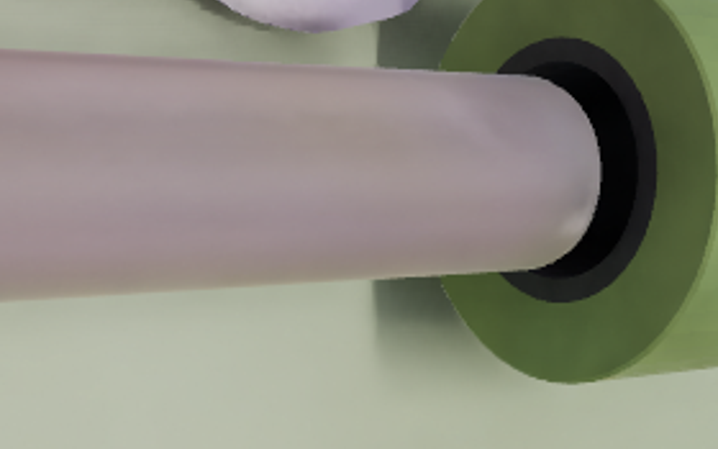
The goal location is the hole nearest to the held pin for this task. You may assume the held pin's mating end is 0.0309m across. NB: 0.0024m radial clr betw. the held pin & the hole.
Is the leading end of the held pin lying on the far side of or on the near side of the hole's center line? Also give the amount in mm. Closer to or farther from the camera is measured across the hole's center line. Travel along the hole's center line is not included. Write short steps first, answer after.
Leading end at (535, 172), hole at (555, 169)
Gap along the axis ≈ 7.6 mm
Pushed straight in, it lands at (569, 172)
Its miss has a component of 13.8 px to the near side
Scale that way ≈ 4.44 px/mm
Offset = 13.8 / 4.44 = 3.1 mm
Final answer: 3.1 mm to the near side
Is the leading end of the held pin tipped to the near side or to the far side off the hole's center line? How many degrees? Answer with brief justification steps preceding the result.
If it were straight, the held pin would be seen about 45° from end-on
It's seen about 44° from end-on
Its rear end leans 45 - 44 = 1° to the near side, so its leading end points to the far side
Final answer: 1° to the far side
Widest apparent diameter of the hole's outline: 217 px
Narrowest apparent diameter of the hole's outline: 157 px
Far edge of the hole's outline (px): (479, 169)
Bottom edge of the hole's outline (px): (554, 281)
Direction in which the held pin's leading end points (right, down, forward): [0.70, 0.03, 0.72]
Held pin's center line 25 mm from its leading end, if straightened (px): (413, 171)
